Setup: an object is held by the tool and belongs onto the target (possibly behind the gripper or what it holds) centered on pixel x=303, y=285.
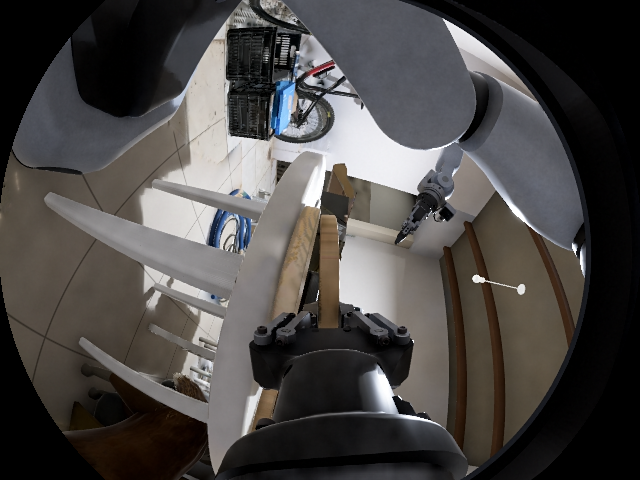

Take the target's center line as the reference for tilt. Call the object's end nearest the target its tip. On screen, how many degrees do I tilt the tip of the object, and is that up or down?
11.9°, up
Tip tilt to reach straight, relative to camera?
3.4° toward the camera.
